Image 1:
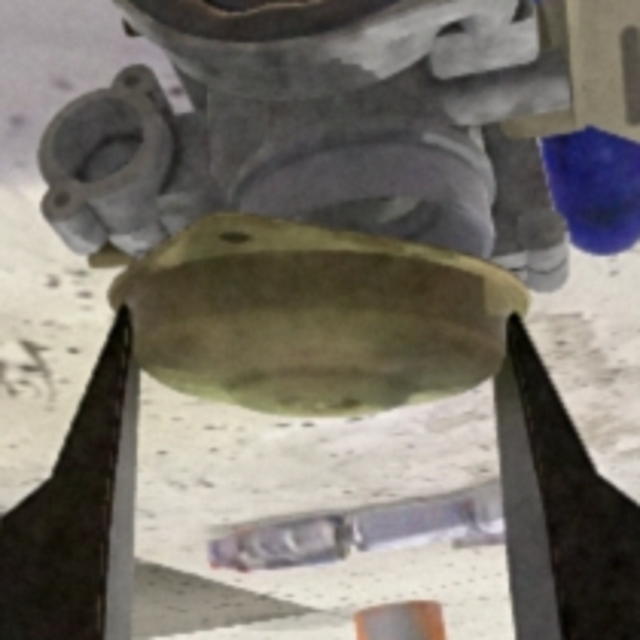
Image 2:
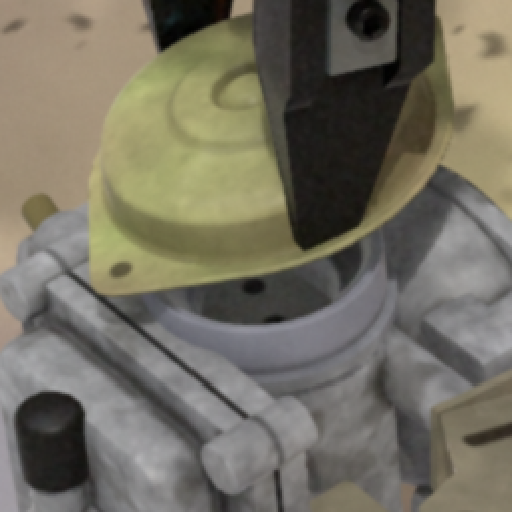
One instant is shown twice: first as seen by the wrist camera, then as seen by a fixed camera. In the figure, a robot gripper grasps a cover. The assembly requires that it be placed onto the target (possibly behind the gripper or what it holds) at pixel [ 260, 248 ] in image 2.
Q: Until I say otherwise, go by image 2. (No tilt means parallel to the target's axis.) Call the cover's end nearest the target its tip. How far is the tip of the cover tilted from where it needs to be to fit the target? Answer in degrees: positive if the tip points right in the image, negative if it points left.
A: +11°
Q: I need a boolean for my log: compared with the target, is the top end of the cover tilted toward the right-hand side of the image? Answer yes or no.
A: no
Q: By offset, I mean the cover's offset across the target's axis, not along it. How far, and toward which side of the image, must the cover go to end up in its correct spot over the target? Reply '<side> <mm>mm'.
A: left 2.7mm
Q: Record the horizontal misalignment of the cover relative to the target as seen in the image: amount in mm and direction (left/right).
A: 2.7 mm right
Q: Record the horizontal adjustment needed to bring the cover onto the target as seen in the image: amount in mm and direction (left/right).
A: 2.7 mm left
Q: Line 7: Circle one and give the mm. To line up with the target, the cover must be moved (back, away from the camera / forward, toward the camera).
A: Forward, toward the camera, 9.3 mm
